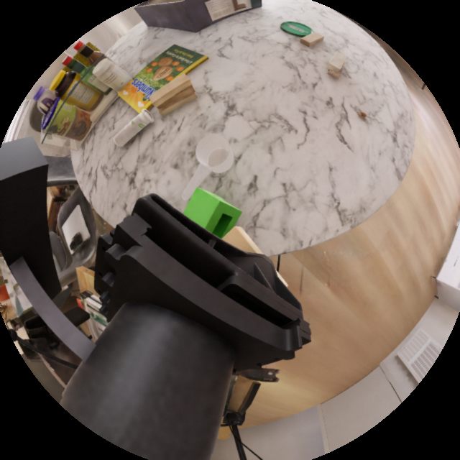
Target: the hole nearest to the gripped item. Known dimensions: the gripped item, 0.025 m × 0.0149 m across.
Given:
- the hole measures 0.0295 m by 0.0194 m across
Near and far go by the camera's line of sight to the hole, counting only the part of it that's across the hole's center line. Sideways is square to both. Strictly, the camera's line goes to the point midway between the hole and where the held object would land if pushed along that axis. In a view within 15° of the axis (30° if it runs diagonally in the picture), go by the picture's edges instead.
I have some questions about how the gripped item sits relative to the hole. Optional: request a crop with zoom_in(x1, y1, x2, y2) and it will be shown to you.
zoom_in(170, 180, 270, 280)
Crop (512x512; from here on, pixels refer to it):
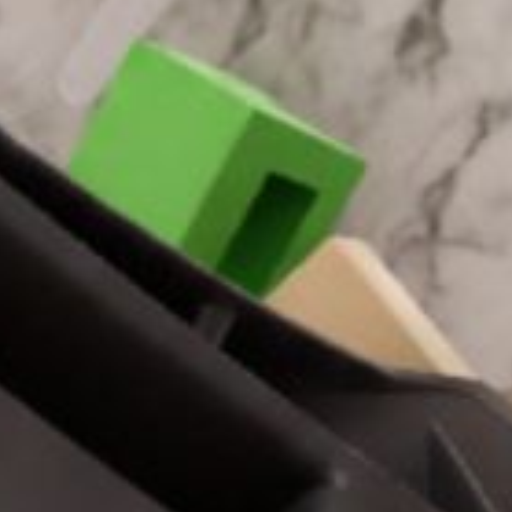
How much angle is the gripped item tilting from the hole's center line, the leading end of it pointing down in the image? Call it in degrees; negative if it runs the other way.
-15
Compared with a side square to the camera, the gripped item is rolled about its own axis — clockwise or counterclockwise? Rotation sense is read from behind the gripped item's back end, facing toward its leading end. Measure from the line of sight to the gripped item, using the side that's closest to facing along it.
Counterclockwise
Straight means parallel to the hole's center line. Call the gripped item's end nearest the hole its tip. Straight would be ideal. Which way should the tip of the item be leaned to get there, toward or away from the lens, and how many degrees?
Away from the lens, 12°
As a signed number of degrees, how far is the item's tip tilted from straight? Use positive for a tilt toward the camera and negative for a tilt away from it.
+12°
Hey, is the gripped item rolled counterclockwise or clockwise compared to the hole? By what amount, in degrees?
Counterclockwise, 1°
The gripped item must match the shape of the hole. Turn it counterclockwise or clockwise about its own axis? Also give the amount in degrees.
Clockwise, 1°
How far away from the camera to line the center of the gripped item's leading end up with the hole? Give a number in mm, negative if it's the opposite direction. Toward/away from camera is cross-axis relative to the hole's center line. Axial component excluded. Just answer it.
4
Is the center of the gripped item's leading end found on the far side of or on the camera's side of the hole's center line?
Camera's side
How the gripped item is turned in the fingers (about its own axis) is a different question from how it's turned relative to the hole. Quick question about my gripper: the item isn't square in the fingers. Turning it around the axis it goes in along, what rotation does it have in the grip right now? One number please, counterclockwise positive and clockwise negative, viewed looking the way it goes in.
-8°
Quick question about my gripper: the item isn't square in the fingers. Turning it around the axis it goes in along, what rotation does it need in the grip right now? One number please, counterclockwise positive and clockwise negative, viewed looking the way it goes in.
8°
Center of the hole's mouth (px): (261, 242)
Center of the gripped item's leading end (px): (303, 279)
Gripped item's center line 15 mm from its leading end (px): (349, 338)
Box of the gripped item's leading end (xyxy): [242, 234, 363, 321]
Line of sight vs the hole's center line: 56°
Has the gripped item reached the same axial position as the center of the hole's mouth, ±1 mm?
No
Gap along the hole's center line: 16 mm
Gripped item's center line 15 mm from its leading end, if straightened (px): (359, 320)
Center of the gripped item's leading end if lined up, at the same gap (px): (314, 281)
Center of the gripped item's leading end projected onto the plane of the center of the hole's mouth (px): (250, 239)
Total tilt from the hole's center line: 19°
